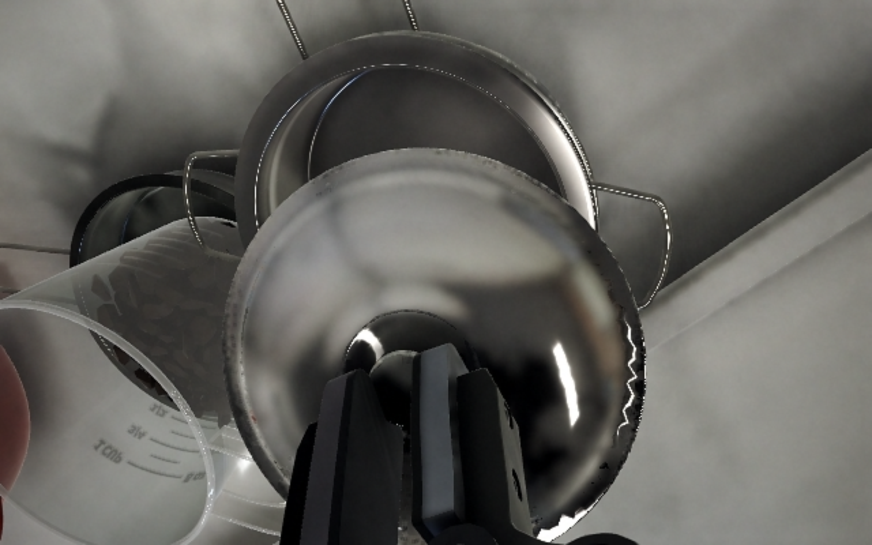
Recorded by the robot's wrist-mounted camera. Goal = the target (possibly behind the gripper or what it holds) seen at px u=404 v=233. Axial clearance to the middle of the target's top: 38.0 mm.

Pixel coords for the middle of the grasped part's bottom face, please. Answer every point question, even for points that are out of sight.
(421, 367)
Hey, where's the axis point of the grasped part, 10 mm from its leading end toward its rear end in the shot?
(411, 380)
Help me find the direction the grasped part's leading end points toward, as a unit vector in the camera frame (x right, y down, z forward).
[0.19, -0.14, 0.97]
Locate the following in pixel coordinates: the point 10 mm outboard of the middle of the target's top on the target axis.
(392, 248)
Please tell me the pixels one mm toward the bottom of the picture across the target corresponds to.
3.5
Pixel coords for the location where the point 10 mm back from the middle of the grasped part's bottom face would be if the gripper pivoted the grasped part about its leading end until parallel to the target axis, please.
(408, 394)
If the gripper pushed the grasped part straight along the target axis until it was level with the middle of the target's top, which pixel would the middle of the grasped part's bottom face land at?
(460, 289)
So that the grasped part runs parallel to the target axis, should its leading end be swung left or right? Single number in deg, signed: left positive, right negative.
-3
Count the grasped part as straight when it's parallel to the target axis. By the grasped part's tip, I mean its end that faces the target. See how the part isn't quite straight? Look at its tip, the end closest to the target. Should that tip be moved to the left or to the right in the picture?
Right
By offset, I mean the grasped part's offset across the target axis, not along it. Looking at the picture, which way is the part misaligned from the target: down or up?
Down
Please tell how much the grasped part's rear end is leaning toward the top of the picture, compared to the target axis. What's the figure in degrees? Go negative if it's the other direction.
17
